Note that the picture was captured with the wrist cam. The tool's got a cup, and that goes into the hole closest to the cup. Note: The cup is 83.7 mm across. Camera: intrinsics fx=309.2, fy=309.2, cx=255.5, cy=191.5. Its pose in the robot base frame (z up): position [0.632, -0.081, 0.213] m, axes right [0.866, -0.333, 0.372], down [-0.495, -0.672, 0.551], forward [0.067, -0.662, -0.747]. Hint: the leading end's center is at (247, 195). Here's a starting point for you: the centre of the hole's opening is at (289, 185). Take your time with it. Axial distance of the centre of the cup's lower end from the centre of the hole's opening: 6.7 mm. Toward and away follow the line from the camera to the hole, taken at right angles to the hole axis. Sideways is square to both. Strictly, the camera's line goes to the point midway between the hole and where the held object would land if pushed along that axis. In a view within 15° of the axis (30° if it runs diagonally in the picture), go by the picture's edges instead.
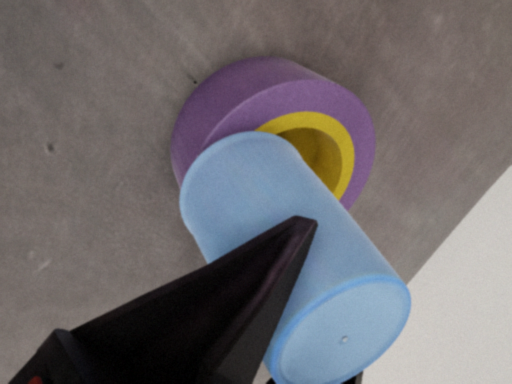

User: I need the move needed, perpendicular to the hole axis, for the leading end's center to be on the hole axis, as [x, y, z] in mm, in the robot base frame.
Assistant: [29.6, -17.0, 0.0]
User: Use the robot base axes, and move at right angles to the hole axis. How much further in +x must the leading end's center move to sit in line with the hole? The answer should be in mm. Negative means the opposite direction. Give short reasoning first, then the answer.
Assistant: Move right ≈ 26.6 mm, along [0.99, 0.16, 0.00]
Move away from the camera ≈ 21.5 mm, along [0.16, -0.99, 0.00]
x: 26.6 × 0.99 + 21.5 × 0.16 = 29.8 mm
Answer: 29.8
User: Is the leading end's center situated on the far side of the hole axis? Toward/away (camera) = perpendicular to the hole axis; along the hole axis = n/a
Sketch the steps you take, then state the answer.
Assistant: Leading end at (247, 195), hole at (289, 185)
Gap along the axis ≈ 6.7 mm
Pushed straight in, it lands at (243, 189)
Its miss has a component of 23.9 px towards the camera
Scale that way ≈ 1.11 px/mm
Offset = 23.9 / 1.11 = 21.5 mm
Answer: no
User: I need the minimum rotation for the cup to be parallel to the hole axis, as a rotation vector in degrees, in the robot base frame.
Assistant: [7, -1, 0]
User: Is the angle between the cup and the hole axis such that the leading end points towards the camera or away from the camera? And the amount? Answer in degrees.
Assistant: away, 7°
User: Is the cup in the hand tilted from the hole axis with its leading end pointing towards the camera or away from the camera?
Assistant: away
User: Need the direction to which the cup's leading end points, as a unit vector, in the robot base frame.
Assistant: [-0.01, -0.12, -0.99]
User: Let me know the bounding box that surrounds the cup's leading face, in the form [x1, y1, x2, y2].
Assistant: [179, 131, 306, 249]
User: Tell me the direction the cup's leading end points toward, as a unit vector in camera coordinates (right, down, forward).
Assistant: [-0.34, -0.46, 0.82]
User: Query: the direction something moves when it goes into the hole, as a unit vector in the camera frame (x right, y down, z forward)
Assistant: [-0.37, -0.55, 0.75]
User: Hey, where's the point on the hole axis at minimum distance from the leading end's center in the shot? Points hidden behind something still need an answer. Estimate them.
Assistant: (294, 190)
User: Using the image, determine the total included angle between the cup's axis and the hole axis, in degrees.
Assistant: 7°
